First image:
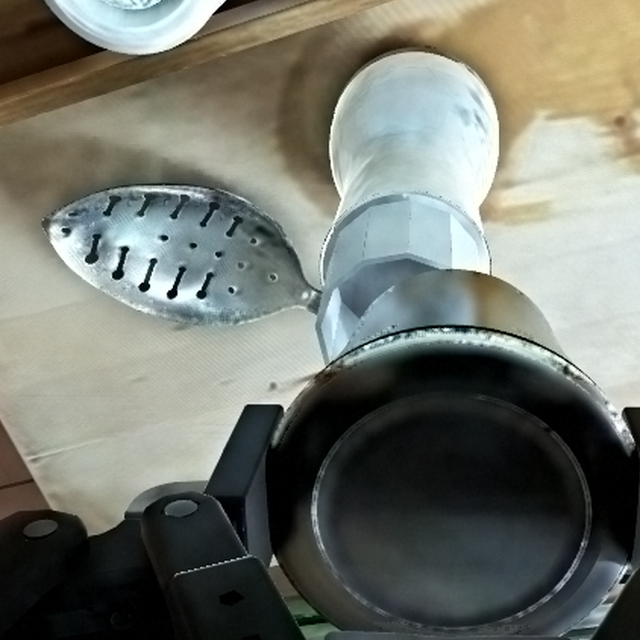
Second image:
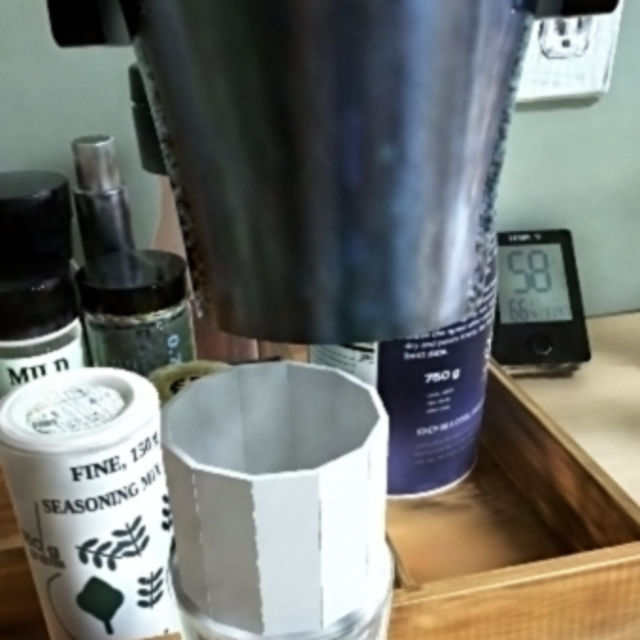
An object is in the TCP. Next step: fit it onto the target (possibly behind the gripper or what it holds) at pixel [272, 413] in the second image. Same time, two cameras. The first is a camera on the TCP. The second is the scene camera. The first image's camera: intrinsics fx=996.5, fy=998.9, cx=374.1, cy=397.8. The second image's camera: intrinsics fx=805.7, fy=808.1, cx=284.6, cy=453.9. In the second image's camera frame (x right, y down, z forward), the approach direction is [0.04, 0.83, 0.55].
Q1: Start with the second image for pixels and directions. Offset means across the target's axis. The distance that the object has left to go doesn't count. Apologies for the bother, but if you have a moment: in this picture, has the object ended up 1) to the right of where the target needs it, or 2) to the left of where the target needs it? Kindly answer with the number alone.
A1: 1
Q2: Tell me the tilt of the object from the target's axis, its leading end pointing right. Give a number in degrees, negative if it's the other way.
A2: +1.0
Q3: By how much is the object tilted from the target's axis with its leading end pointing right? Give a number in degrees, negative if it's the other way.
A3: +1.0
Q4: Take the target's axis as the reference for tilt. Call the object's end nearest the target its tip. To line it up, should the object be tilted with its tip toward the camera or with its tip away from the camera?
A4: Tilt it 6.4° with its tip away from the camera.
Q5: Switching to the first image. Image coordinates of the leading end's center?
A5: (452, 371)
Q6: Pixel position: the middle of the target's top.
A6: (401, 333)
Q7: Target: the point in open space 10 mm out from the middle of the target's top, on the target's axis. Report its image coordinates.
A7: (400, 353)
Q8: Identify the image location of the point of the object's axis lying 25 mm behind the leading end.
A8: (451, 420)
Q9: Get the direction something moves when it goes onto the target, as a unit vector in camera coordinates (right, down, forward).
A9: [0.05, -0.52, 0.85]
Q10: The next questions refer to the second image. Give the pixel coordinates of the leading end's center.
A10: (337, 297)
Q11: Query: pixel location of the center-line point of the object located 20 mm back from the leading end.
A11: (334, 172)
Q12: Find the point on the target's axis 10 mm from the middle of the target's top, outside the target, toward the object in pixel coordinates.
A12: (269, 364)
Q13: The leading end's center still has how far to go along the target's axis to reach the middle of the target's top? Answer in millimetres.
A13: 21.4 mm
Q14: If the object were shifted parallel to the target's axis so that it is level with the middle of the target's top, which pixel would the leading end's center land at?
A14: (338, 408)
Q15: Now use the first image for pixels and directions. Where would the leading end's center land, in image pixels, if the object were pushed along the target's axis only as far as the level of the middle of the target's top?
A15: (451, 326)
